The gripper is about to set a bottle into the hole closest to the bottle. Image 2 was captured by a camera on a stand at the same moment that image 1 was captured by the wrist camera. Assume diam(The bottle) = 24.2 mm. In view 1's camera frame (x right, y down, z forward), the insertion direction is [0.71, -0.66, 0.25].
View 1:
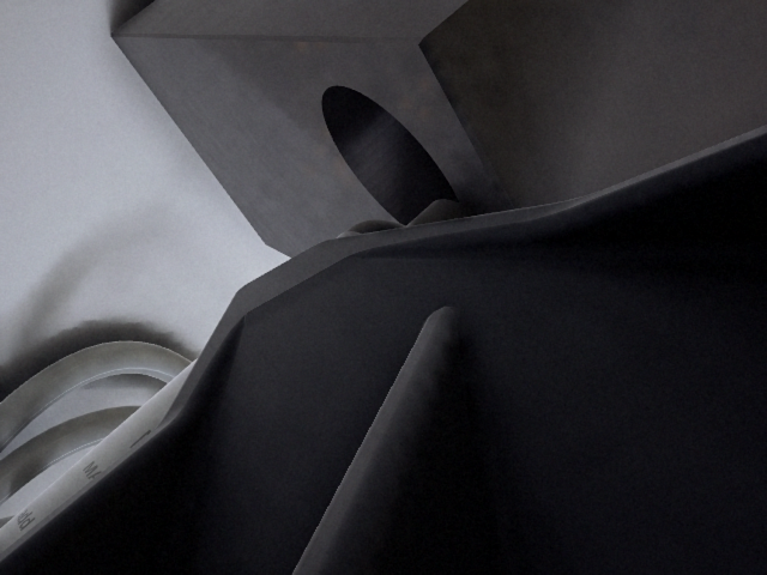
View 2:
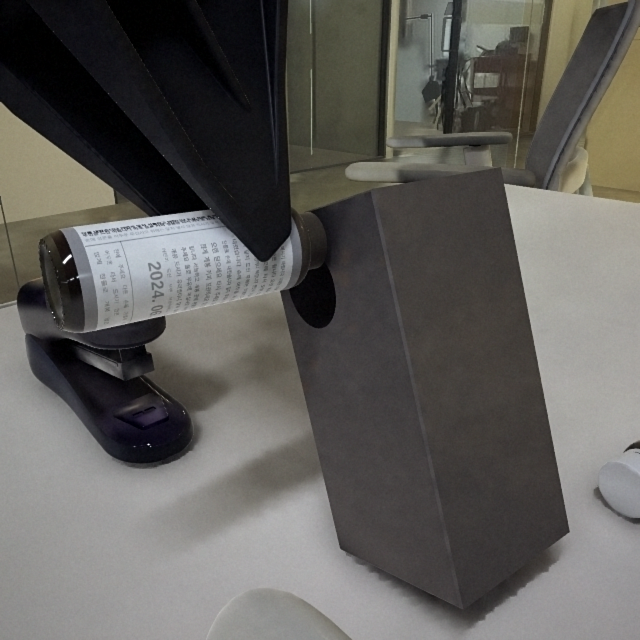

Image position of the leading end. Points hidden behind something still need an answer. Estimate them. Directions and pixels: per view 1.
x=479, y=255

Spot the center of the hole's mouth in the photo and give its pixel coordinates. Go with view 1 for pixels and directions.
x=392, y=171

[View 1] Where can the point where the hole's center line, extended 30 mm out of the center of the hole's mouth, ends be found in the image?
x=204, y=336

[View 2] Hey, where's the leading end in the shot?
x=311, y=240

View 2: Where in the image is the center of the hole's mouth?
x=310, y=287

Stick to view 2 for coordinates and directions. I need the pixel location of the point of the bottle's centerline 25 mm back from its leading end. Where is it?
x=231, y=254

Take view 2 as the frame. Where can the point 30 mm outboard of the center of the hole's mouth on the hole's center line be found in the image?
x=220, y=311

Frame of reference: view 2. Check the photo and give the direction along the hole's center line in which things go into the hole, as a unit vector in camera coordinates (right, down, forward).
[0.81, -0.24, 0.54]

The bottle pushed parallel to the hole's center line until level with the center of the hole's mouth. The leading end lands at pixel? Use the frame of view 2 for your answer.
x=315, y=239

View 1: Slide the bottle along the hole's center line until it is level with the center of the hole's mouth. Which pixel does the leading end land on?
x=489, y=245

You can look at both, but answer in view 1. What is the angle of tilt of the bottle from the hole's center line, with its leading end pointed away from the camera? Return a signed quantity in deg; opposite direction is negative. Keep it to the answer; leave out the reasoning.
+2.5

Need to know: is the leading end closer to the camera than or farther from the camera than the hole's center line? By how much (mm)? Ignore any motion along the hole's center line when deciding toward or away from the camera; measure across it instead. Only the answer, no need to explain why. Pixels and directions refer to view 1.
7 mm closer

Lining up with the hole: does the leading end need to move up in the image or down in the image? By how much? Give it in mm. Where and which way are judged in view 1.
14 mm up

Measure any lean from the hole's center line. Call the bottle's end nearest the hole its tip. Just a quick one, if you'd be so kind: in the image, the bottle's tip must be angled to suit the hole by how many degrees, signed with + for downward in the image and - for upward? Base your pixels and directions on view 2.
-2.0°

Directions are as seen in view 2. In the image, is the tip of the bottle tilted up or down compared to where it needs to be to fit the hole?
down
